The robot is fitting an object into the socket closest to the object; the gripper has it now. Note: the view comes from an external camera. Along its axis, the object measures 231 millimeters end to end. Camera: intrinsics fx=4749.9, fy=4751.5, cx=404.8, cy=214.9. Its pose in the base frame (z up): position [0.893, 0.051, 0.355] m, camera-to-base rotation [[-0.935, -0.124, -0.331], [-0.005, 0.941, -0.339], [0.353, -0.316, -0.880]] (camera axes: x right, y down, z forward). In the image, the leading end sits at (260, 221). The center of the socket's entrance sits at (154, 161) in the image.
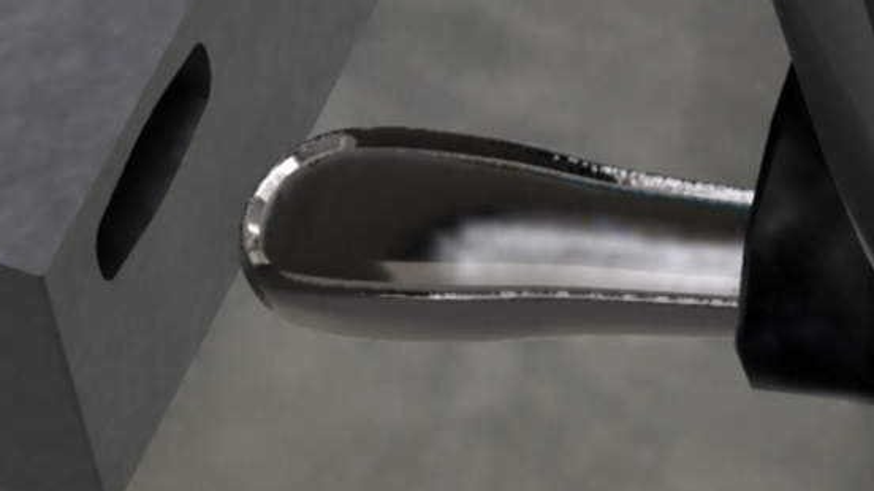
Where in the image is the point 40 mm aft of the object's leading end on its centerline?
(625, 253)
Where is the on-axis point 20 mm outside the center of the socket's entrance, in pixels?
(351, 226)
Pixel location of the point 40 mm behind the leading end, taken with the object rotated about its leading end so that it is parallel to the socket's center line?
(666, 355)
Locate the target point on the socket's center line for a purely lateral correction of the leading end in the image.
(273, 200)
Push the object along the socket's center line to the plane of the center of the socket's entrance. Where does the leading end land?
(140, 181)
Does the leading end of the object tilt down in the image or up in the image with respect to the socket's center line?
down
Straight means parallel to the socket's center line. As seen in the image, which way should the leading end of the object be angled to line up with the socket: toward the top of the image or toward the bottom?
top
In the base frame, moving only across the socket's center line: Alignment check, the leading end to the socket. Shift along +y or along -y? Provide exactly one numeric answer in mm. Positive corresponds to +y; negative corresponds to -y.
-2
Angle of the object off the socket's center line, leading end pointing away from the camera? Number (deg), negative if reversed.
21
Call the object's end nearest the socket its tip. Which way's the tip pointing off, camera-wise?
Away from the camera.
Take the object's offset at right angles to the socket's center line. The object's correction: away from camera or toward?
Away from the camera.
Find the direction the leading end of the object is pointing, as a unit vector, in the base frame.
[0.57, -0.26, -0.78]
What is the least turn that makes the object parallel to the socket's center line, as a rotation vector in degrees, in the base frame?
[-10, -21, 0]
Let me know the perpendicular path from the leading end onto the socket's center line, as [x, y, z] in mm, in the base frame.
[-1.5, -2.4, -0.6]
